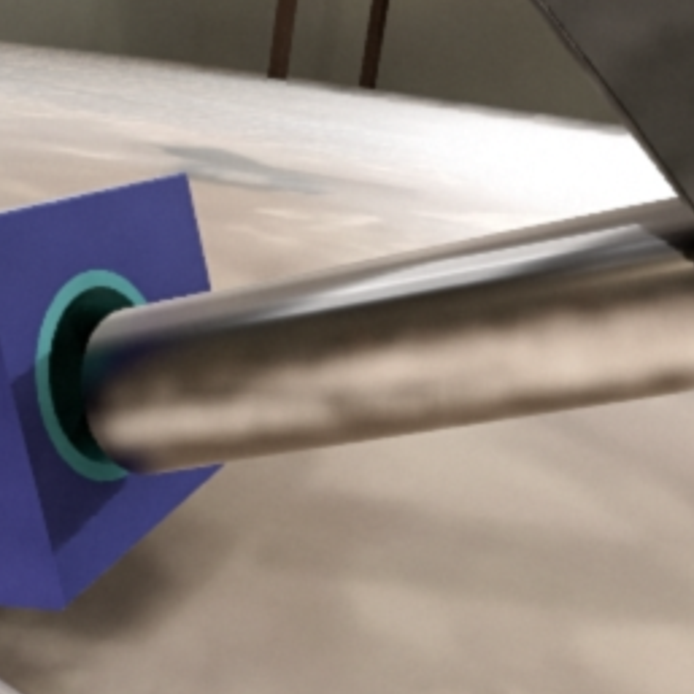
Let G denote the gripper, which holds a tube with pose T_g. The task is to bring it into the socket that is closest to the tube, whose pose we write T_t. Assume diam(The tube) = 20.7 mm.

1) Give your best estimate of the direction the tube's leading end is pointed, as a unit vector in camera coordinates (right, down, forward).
[-0.82, 0.21, 0.54]
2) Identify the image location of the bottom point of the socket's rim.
(112, 463)
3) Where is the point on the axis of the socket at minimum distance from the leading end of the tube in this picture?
(133, 371)
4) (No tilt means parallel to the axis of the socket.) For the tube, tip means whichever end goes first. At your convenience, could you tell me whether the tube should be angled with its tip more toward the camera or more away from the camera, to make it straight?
Toward
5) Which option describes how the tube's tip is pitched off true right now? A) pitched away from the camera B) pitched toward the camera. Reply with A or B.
A
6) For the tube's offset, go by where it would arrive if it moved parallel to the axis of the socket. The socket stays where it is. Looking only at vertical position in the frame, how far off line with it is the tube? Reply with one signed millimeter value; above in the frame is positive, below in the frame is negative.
-2.4 mm
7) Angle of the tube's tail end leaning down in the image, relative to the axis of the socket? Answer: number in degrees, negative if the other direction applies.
-4.9
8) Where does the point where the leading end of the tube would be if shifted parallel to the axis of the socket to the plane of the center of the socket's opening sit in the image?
(113, 392)
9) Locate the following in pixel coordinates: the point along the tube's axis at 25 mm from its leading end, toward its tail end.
(309, 360)
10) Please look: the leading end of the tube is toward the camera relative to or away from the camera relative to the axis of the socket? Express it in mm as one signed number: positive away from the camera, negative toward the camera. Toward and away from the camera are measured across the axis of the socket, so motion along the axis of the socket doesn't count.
+0.9
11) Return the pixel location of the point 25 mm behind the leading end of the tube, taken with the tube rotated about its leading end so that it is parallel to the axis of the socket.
(321, 378)
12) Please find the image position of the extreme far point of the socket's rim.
(158, 370)
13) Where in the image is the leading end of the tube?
(139, 390)
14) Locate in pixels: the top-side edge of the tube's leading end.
(129, 309)
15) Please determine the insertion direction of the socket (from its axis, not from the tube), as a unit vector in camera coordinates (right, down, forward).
[-0.88, 0.12, 0.47]
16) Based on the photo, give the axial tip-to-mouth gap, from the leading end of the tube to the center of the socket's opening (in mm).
4.0 mm
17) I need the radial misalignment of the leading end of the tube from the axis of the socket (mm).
2.6 mm
